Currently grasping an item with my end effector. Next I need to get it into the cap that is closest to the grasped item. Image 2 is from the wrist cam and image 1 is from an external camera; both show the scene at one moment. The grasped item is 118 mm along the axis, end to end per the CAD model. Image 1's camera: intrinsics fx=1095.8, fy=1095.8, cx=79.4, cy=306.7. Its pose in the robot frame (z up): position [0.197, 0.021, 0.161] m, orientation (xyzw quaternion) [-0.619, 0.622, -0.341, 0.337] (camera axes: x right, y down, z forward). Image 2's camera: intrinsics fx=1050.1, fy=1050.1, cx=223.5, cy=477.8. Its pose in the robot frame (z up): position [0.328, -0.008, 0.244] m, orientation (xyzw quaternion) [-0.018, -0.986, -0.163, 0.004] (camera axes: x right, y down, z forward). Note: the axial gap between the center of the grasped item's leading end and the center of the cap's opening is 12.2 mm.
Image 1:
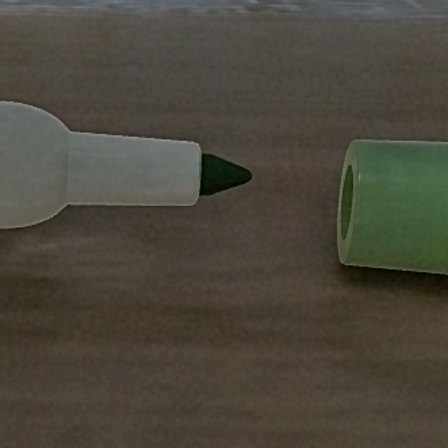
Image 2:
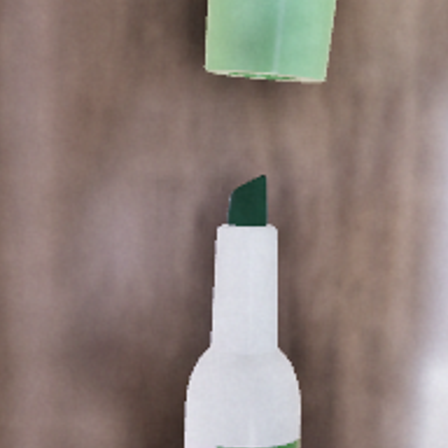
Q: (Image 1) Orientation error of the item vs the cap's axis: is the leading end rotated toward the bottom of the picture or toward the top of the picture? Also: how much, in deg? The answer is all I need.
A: Up, 1°
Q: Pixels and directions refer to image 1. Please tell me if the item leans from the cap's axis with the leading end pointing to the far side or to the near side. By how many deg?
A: Far side, 4°
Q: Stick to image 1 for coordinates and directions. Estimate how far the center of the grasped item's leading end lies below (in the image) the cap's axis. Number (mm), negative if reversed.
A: -2.5
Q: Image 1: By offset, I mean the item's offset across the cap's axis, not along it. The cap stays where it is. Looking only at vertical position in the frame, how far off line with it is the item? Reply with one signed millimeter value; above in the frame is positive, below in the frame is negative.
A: +2.5 mm
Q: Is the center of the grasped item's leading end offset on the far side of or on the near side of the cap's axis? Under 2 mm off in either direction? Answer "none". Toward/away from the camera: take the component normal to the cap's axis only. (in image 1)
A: none
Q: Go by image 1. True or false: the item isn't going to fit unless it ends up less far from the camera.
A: False
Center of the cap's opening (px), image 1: (346, 202)
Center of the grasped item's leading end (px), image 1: (251, 176)
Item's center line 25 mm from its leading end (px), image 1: (53, 167)
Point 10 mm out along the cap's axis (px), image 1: (266, 197)
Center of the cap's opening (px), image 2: (264, 76)
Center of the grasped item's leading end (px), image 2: (254, 174)
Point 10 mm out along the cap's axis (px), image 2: (257, 156)
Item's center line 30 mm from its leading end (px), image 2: (249, 398)
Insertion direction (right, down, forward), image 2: [0.09, -0.95, -0.31]
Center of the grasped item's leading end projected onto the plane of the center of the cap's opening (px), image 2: (264, 75)
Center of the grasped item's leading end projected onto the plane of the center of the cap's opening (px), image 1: (349, 182)
